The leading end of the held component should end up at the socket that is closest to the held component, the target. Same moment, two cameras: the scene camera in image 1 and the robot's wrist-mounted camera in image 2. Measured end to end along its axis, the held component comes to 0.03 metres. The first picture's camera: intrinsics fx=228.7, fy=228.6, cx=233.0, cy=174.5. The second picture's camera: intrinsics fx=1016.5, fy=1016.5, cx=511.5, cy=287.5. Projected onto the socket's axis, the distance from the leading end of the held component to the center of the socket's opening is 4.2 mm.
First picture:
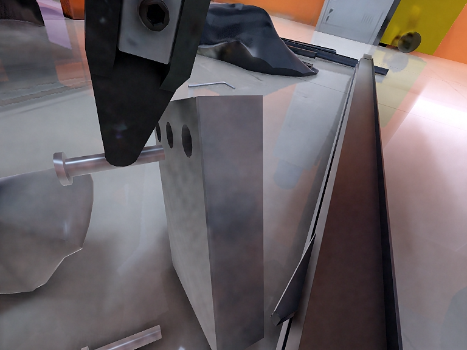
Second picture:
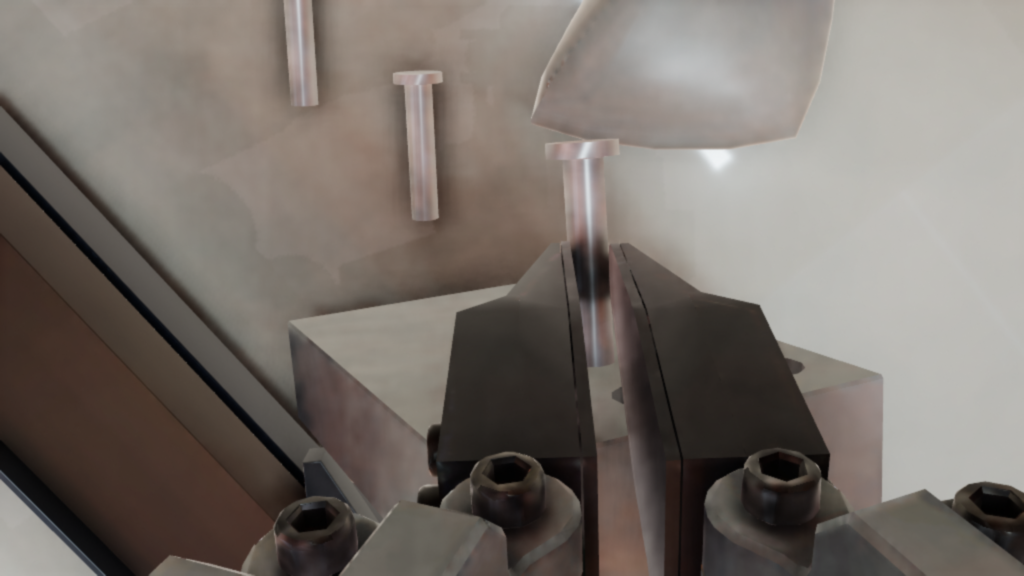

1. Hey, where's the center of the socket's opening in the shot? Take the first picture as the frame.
(169, 135)
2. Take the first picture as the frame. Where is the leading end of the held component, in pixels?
(162, 152)
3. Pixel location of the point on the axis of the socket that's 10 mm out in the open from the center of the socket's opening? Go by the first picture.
(141, 138)
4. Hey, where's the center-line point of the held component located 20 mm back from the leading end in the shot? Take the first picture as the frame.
(98, 163)
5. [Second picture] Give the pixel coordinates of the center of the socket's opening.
(647, 394)
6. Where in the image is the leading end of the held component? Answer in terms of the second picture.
(594, 362)
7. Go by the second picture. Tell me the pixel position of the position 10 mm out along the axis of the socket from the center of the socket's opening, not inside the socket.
(644, 322)
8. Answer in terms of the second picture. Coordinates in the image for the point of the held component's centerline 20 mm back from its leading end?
(586, 216)
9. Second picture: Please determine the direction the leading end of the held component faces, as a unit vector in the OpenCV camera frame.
[0.07, 0.98, 0.17]
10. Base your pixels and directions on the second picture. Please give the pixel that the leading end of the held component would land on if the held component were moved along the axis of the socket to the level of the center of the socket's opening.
(596, 391)
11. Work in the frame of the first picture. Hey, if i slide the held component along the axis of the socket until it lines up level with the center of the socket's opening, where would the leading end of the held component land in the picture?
(174, 150)
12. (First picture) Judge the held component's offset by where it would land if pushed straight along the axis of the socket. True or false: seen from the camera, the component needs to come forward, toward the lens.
False
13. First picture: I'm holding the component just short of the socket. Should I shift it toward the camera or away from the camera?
I should shift it away from the camera.
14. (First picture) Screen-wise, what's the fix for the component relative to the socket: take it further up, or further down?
Take it further up on the screen.
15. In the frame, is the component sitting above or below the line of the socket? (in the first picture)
Below
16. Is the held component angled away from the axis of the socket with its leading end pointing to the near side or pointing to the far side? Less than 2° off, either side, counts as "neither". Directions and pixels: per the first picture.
neither
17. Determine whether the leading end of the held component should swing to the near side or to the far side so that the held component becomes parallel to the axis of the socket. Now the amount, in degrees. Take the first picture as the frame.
1° to the far side
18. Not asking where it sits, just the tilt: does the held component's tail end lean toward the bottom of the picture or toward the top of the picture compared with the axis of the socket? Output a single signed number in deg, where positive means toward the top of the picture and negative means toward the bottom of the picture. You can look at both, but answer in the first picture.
-2
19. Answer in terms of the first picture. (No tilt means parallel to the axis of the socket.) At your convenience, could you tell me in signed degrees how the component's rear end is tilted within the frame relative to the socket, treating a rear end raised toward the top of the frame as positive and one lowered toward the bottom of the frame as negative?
-2°
